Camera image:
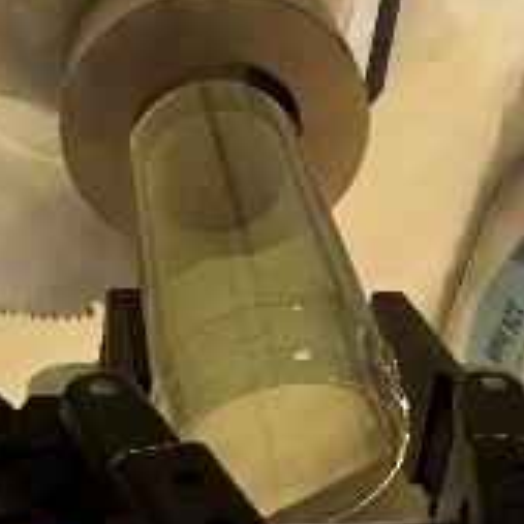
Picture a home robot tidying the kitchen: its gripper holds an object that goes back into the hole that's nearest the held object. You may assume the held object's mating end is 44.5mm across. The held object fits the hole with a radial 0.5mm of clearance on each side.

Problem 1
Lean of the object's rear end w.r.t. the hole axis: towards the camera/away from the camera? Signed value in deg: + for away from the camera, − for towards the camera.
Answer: -1
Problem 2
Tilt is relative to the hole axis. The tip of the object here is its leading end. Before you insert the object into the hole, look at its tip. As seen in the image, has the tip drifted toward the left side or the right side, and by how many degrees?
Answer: The left side, 4 degrees
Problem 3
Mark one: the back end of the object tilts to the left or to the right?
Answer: right
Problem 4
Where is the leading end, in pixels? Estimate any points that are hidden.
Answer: (212, 156)
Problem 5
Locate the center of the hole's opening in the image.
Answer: (216, 136)
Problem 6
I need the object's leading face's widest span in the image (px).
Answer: 172 px
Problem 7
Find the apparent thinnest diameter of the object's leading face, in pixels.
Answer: 148 px
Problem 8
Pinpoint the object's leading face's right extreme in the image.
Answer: (296, 143)
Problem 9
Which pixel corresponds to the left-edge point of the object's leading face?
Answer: (127, 170)
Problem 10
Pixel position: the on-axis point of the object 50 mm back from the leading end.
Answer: (242, 276)
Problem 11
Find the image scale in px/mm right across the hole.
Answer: 3.8
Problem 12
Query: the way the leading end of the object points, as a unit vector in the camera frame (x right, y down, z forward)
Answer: [0.00, -0.59, 0.81]
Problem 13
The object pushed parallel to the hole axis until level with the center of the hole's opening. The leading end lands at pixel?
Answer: (210, 136)
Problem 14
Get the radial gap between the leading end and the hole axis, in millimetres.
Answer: 1.8 mm
